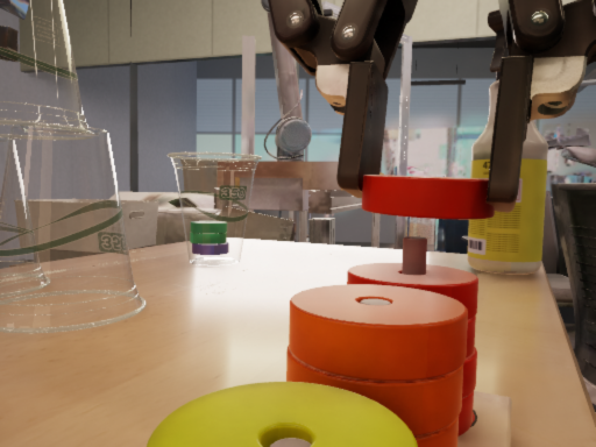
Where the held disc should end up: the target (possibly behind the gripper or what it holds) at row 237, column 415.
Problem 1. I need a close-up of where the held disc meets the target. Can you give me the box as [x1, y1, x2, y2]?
[320, 110, 530, 320]
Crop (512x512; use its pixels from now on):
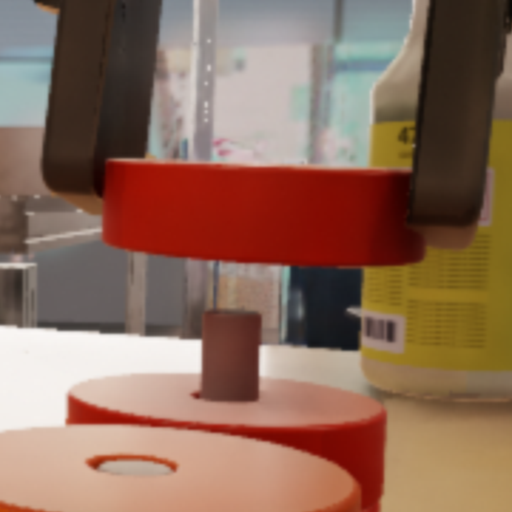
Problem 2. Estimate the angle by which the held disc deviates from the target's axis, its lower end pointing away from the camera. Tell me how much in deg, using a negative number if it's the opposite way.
2
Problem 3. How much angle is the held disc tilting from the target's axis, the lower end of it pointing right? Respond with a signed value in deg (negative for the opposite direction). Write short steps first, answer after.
Lower end at [257, 250]
10 mm back along its center line: [263, 166]
If it were straight, that would be at [260, 166]
The difference has a component of 2.6 px right
At about 8.77 px/mm, that's 2.6 / 8.77 = 0.3 mm
Its top leans asin(0.3 / 10) = 2° that way, so its lower end points left
So: -2
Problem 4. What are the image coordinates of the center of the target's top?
[232, 311]
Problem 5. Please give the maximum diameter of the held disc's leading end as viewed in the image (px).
323 px
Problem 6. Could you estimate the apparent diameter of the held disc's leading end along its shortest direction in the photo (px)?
25 px
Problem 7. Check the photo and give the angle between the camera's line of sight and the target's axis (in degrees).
85°
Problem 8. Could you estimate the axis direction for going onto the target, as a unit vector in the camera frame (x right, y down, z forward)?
[-0.02, 1.00, 0.07]
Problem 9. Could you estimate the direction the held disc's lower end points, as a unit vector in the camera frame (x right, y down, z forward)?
[-0.04, 0.99, 0.12]
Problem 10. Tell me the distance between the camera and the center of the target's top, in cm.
14.2 cm
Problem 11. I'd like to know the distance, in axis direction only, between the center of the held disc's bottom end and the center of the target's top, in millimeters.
7.2 mm
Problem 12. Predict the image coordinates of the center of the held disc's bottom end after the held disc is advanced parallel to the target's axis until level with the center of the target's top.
[255, 310]
